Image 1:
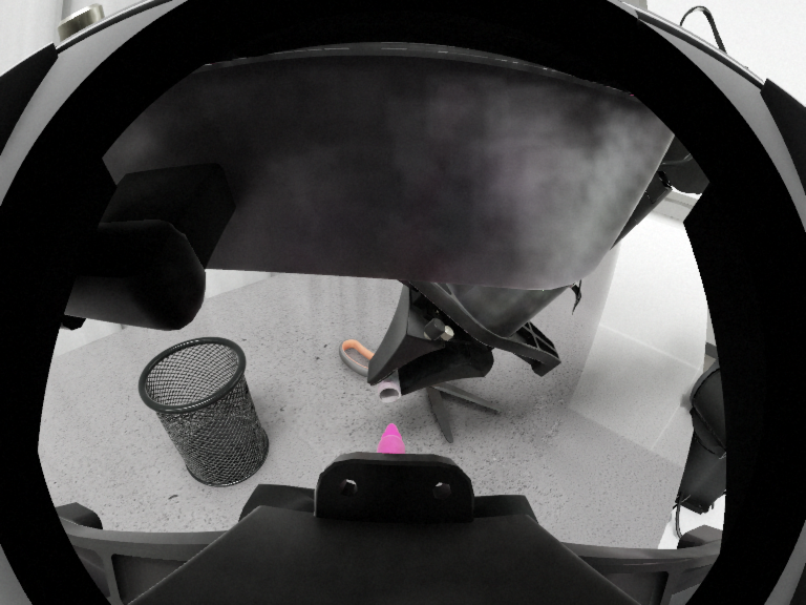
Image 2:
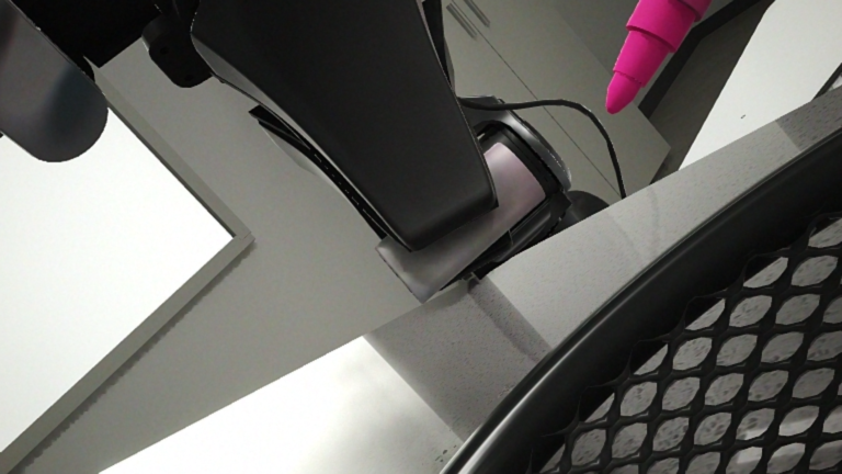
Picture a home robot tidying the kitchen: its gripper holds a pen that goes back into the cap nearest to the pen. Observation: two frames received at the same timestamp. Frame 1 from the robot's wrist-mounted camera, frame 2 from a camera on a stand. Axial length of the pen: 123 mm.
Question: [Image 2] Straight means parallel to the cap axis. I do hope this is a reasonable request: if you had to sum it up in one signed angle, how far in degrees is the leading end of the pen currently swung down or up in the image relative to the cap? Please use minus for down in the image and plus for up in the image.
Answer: -21°
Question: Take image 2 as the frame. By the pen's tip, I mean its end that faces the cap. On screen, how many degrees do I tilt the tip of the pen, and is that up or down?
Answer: 21°, up
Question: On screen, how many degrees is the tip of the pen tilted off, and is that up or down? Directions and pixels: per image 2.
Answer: 21°, down
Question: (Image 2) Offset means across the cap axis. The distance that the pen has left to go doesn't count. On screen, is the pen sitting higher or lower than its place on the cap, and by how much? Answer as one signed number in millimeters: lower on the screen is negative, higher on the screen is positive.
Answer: -2.9 mm
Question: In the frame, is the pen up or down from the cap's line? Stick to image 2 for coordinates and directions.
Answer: It's down from the line in the frame.
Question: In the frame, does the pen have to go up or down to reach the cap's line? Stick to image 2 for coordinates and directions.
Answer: It has to go up in the frame.
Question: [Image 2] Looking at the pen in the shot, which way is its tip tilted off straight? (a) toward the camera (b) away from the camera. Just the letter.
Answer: b
